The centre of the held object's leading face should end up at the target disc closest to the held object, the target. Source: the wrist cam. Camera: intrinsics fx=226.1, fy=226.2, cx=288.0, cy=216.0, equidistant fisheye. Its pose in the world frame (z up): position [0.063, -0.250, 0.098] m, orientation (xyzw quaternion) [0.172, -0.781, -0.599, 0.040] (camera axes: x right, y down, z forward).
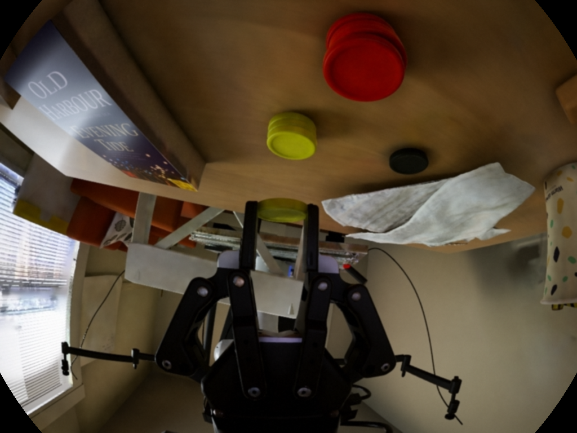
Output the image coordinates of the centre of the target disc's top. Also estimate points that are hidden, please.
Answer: [291, 147]

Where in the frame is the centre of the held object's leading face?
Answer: [282, 206]

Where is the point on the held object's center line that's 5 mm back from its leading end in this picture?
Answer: [281, 214]

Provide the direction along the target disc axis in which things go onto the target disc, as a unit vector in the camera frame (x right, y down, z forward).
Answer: [0.14, -0.95, 0.28]

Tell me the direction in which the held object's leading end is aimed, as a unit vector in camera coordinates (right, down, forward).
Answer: [0.03, -0.96, 0.27]

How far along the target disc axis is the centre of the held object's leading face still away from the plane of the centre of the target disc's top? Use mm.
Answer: 38 mm

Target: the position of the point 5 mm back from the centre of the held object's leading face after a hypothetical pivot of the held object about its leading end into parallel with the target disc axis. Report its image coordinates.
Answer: [280, 214]

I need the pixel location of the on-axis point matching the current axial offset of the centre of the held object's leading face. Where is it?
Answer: [282, 203]

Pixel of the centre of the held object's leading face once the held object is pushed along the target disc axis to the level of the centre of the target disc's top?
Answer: [291, 152]

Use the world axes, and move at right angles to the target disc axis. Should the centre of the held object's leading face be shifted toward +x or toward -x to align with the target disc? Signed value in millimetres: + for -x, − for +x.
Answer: -2

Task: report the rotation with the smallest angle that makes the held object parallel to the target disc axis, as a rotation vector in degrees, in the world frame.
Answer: [-1, 7, 0]

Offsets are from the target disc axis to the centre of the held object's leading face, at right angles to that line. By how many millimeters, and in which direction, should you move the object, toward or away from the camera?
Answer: 6 mm toward the camera

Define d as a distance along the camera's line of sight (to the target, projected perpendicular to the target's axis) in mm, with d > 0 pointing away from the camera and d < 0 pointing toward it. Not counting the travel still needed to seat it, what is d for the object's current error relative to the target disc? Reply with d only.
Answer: 6

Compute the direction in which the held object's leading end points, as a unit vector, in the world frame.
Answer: [0.12, 0.03, -0.99]

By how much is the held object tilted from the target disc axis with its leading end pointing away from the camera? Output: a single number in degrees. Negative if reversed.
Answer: -0.2

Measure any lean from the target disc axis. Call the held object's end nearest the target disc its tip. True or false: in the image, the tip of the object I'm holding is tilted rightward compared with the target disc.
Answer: False

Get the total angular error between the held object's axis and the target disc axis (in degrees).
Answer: 6.8
